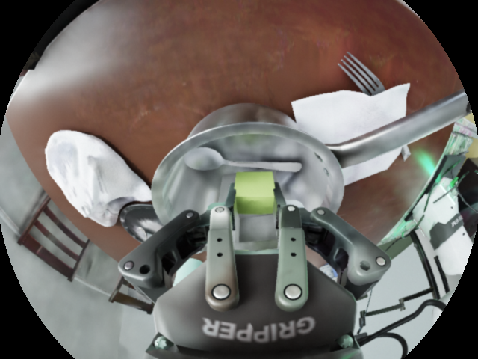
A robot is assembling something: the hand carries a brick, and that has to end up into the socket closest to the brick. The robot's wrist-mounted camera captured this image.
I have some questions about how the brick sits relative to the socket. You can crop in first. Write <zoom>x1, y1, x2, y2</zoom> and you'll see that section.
<zoom>200, 140, 310, 250</zoom>
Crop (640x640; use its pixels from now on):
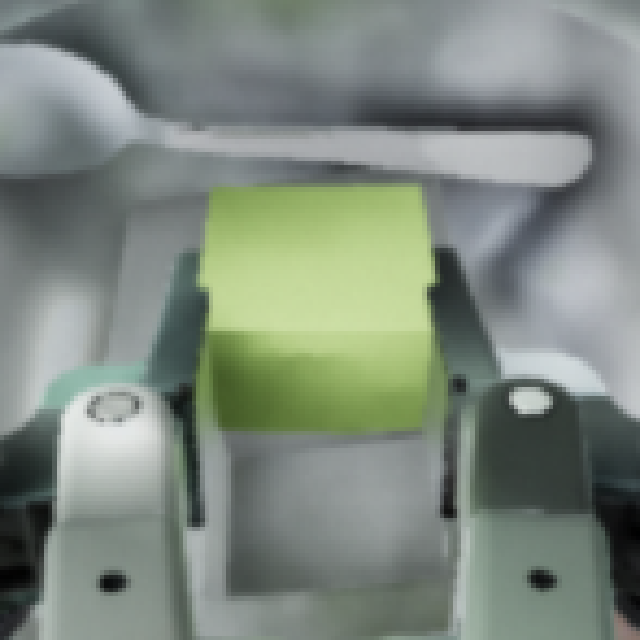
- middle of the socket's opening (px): (321, 487)
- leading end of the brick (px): (316, 371)
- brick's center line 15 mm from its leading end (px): (317, 298)
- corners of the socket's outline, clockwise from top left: (211, 408), (426, 382), (450, 576), (201, 600)
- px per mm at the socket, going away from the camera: 5.6
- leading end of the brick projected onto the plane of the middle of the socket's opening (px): (321, 389)
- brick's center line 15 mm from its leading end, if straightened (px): (301, 304)
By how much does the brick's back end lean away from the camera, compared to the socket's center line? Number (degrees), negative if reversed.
3
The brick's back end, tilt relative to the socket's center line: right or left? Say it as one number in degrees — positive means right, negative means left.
10
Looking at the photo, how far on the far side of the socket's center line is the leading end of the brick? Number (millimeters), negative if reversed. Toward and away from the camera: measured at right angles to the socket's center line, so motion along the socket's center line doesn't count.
18.1
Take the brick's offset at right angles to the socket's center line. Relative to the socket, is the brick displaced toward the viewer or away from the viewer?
Away from the viewer
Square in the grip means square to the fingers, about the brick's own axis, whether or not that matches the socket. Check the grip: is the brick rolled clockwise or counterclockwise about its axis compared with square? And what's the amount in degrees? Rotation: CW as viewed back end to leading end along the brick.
0 deg
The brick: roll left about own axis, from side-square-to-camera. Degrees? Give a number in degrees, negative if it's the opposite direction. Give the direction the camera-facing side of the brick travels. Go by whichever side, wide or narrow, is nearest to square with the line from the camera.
-1
